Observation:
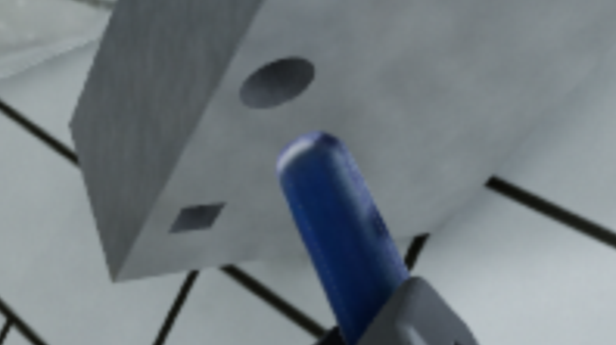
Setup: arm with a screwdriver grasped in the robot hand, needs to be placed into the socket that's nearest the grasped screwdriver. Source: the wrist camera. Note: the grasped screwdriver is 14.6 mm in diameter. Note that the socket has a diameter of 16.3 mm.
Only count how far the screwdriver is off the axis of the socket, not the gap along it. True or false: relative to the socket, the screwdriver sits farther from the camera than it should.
False
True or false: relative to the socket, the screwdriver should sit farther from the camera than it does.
True
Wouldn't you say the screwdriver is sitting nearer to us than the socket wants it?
Yes
